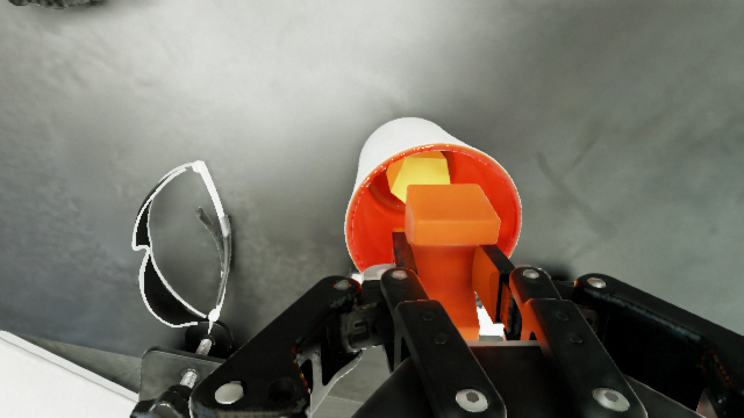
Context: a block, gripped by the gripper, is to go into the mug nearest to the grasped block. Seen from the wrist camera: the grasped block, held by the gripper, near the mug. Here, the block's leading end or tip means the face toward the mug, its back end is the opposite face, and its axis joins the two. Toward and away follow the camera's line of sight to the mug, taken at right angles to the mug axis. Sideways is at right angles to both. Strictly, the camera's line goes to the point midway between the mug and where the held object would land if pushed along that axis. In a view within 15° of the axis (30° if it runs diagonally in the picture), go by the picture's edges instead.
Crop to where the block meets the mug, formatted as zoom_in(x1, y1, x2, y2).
zoom_in(260, 100, 570, 410)
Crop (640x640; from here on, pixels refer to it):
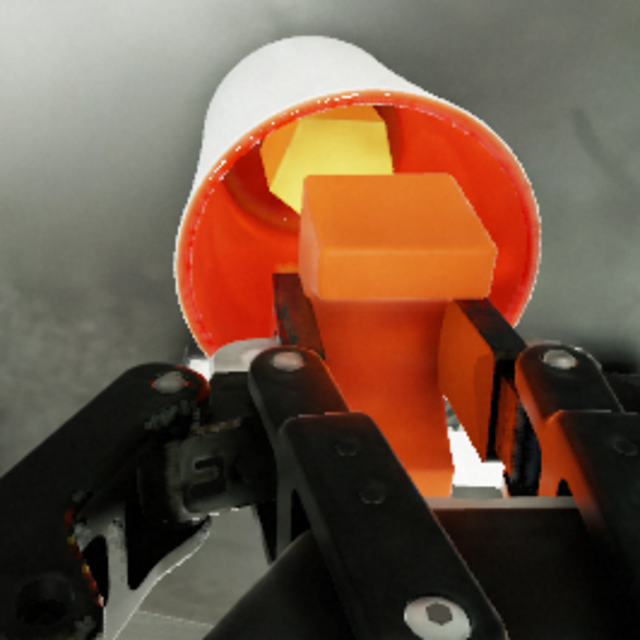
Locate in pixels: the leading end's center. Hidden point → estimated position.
(364, 299)
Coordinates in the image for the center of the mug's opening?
(359, 269)
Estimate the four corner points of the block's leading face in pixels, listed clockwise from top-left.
(302, 171), (453, 170), (417, 407), (289, 409)
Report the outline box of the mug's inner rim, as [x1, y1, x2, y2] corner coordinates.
[189, 104, 529, 409]
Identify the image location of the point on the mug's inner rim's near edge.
(298, 117)
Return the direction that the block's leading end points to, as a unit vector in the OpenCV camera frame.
[-0.03, -0.49, 0.87]
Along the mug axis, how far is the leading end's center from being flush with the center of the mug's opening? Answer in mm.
25 mm
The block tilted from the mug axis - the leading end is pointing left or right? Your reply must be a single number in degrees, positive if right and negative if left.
3
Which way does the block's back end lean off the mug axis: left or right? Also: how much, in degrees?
3 deg left
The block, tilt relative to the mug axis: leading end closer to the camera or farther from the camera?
Closer
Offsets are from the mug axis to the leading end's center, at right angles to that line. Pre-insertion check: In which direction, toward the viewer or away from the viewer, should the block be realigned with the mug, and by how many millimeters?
Away from the viewer, 6 mm
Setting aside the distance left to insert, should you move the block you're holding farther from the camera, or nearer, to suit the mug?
Farther
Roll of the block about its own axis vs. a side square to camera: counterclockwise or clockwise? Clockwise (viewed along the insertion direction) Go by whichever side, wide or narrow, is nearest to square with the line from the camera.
Clockwise
